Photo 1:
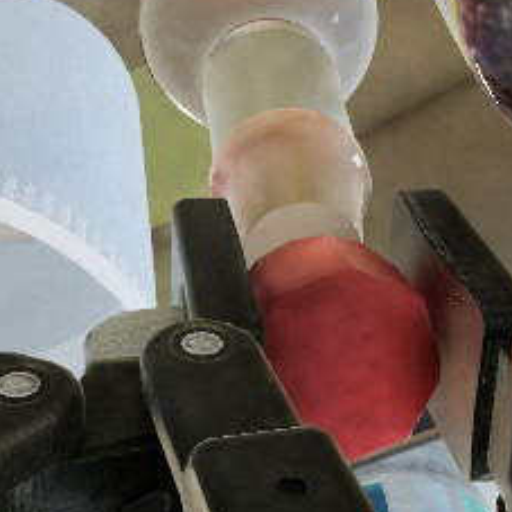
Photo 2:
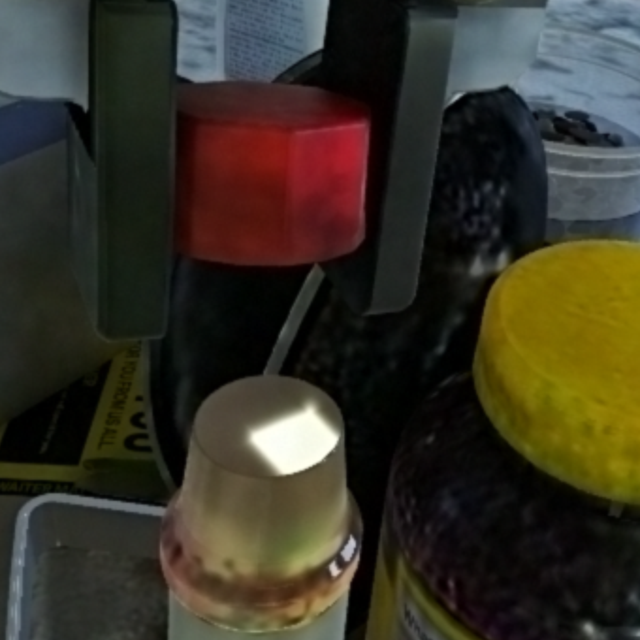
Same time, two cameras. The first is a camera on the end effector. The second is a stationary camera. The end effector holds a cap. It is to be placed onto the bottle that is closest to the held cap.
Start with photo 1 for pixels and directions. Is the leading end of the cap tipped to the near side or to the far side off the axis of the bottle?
Far side

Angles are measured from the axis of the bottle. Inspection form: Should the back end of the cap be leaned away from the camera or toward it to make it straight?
The back end should be leaned 13° away from the camera.
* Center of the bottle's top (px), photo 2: [269, 423]
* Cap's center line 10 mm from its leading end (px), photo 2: [260, 142]
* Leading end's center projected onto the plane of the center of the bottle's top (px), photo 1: [298, 223]
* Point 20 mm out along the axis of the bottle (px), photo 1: [317, 334]
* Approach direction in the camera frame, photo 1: [0.01, -0.48, 0.88]
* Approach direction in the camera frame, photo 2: [-0.13, 0.84, 0.53]
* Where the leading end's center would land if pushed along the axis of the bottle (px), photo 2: [250, 396]
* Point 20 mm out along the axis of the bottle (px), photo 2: [276, 291]
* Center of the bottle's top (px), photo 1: [302, 254]
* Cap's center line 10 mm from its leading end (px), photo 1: [334, 355]
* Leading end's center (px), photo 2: [257, 228]

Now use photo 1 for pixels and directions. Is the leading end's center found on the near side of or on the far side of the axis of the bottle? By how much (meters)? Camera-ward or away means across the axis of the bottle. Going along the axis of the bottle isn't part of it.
0.005 m to the near side

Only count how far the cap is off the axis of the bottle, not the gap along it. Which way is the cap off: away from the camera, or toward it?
toward
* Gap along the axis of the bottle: 0.025 m
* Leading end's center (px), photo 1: [317, 325]

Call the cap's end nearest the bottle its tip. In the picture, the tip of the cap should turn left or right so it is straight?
right

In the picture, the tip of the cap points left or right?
left
